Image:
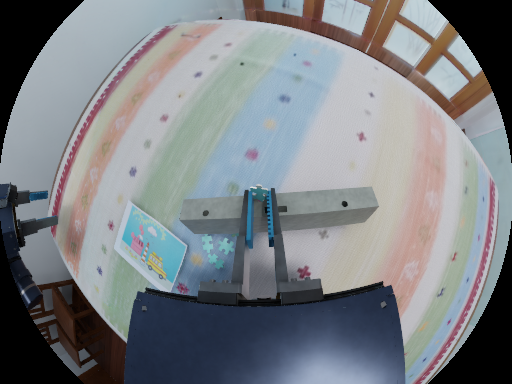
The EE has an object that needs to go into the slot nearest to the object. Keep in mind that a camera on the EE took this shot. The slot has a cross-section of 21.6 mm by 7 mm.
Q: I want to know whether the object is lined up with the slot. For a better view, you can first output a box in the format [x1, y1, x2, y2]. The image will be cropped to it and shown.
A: [220, 140, 320, 240]
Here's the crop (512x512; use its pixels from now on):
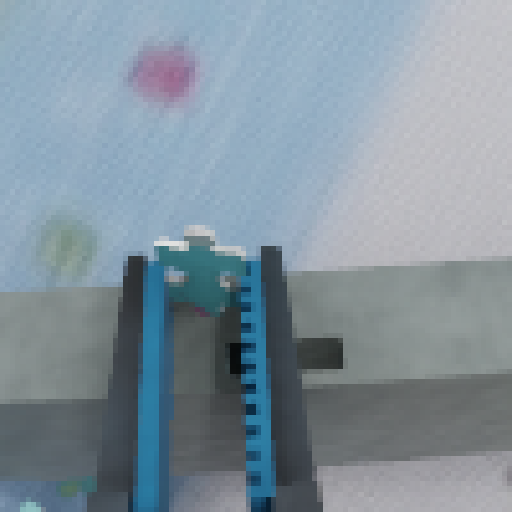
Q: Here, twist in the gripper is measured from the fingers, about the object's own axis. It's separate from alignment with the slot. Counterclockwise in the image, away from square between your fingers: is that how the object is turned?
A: No
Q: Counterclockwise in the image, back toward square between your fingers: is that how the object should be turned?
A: Yes
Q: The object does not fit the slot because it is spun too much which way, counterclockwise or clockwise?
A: clockwise
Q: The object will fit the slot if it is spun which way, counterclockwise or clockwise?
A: counterclockwise
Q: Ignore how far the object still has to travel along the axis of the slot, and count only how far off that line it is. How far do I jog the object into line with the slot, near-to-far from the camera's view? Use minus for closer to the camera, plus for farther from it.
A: -8.8 mm
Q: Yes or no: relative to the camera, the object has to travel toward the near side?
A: Yes
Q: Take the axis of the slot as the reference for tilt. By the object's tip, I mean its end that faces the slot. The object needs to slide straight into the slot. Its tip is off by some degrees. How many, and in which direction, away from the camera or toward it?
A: 4 degrees, away from the camera.
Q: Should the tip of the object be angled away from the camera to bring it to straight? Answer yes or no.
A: no
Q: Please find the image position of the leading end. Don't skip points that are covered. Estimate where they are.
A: [208, 313]
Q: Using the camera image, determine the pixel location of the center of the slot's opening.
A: [285, 356]
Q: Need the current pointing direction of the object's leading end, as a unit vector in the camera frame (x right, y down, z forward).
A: [0.09, 0.50, 0.86]
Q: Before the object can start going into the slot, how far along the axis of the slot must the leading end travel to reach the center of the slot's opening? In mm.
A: 3.6 mm
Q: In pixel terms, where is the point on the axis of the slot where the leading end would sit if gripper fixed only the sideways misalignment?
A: [285, 346]
